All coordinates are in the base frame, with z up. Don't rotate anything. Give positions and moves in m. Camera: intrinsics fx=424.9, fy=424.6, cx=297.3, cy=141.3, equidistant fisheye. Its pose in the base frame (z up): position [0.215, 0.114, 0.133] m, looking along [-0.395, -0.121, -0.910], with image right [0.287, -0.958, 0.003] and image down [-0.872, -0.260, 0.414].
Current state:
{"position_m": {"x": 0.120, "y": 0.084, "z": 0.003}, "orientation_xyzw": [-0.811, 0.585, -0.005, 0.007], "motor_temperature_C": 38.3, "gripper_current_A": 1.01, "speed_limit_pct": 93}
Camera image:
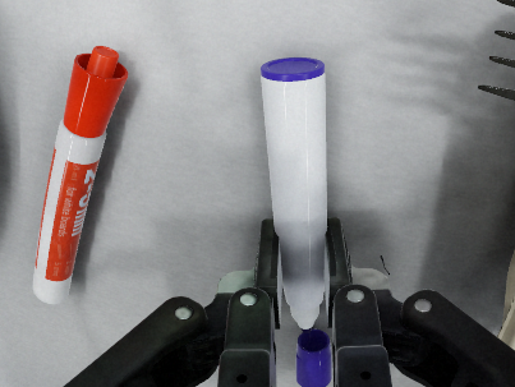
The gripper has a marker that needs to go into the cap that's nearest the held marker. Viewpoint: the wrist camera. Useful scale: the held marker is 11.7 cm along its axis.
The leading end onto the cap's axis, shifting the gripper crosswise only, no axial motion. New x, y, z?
{"x": 0.121, "y": 0.081, "z": 0.003}
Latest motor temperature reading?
38.3 C
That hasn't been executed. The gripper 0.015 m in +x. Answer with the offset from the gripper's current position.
{"x": 0.015, "y": 0.000, "z": 0.000}
